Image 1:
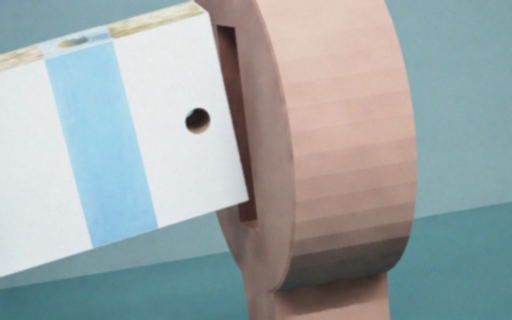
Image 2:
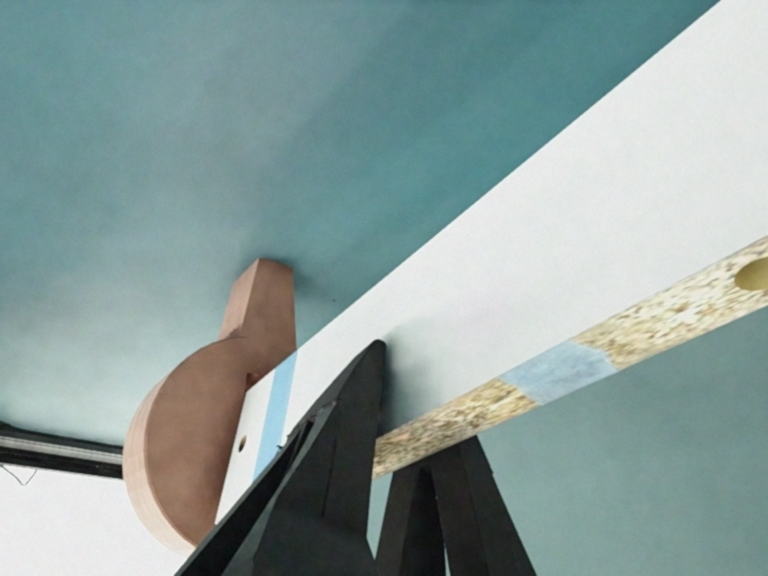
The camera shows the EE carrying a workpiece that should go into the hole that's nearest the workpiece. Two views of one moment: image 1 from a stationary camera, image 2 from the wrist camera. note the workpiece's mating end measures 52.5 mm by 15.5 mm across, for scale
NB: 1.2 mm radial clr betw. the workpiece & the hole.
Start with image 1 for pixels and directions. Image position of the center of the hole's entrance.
(237, 127)
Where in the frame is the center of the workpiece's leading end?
(220, 100)
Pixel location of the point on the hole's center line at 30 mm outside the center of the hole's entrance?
(129, 144)
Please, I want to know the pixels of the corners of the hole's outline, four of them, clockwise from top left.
(216, 24), (234, 27), (259, 232), (240, 222)
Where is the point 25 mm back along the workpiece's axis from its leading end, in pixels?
(130, 127)
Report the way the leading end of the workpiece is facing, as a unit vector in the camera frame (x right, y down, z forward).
[0.93, -0.28, 0.22]
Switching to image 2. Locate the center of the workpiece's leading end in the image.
(250, 458)
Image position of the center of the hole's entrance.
(260, 440)
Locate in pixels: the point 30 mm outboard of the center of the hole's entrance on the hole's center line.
(293, 426)
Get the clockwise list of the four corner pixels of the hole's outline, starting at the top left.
(246, 372), (284, 379), (274, 512), (231, 510)
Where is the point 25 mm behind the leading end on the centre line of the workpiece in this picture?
(280, 438)
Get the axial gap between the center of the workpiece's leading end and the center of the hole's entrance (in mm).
5.2
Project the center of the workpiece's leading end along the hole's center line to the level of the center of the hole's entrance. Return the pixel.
(244, 460)
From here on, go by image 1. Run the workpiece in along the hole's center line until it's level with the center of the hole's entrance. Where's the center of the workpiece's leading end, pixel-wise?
(239, 97)
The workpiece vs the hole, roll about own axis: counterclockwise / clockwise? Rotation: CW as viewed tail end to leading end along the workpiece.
clockwise
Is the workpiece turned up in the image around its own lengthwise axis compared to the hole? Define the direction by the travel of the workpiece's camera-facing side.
no
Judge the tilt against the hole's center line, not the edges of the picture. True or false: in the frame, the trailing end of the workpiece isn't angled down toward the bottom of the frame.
False
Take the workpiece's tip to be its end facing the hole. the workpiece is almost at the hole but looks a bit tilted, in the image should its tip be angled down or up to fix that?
its tip should be angled down.
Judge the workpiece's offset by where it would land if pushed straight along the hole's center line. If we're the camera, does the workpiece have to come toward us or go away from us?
away from us
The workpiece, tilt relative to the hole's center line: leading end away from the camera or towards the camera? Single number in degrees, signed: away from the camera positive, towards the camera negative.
-3
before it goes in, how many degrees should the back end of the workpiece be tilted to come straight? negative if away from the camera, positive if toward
+3°
